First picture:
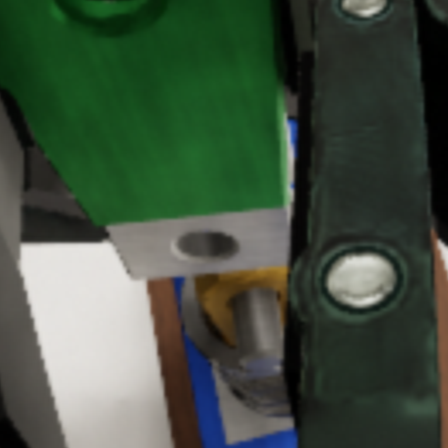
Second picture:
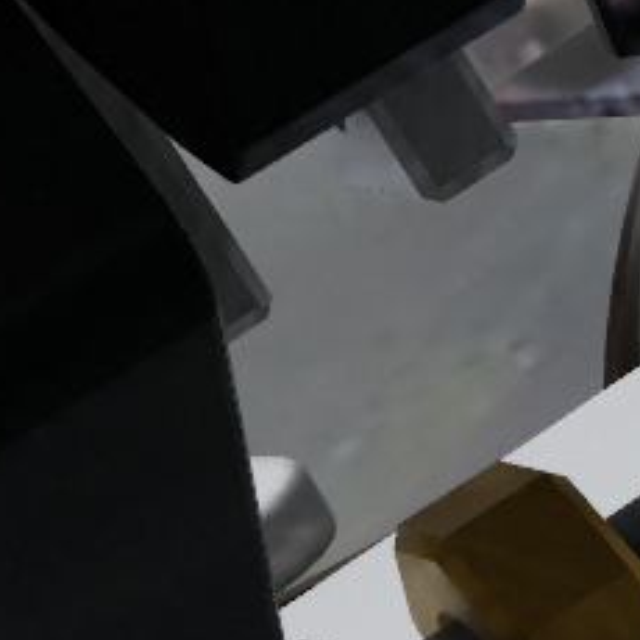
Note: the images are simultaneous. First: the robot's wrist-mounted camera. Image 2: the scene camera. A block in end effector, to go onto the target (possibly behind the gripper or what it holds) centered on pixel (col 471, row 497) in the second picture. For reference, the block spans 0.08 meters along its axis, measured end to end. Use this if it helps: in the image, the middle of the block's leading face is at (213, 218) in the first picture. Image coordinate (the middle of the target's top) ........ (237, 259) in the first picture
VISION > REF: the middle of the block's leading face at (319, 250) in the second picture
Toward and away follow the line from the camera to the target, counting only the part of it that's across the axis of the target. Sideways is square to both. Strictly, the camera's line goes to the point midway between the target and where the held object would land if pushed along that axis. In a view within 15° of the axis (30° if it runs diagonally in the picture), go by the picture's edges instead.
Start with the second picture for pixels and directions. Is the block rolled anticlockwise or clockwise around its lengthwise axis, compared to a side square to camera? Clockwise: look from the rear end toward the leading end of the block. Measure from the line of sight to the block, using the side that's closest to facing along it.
anticlockwise
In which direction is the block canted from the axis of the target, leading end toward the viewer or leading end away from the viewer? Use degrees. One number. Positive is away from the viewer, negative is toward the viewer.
-5
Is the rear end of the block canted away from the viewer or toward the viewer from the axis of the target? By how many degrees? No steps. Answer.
away, 5°
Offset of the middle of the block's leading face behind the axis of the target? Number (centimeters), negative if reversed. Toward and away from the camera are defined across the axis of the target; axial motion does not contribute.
0.0
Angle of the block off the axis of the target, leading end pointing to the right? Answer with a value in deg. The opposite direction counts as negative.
2
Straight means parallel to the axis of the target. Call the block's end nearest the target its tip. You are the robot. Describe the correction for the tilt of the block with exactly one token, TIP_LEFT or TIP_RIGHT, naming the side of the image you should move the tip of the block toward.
TIP_LEFT
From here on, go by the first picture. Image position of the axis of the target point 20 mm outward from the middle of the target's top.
(207, 203)
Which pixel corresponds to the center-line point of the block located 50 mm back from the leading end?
(141, 1)
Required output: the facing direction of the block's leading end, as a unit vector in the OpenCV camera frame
[0.18, 0.58, 0.79]
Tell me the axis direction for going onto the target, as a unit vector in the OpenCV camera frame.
[0.26, 0.55, 0.80]
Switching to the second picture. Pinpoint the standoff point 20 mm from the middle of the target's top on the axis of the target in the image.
(267, 157)
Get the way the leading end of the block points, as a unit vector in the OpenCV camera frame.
[0.51, 0.83, 0.23]
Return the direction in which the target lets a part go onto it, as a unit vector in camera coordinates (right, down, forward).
[0.46, 0.83, 0.30]
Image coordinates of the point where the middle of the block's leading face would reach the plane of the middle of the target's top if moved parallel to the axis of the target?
(469, 500)
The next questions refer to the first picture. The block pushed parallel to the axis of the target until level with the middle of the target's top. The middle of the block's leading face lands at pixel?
(235, 258)
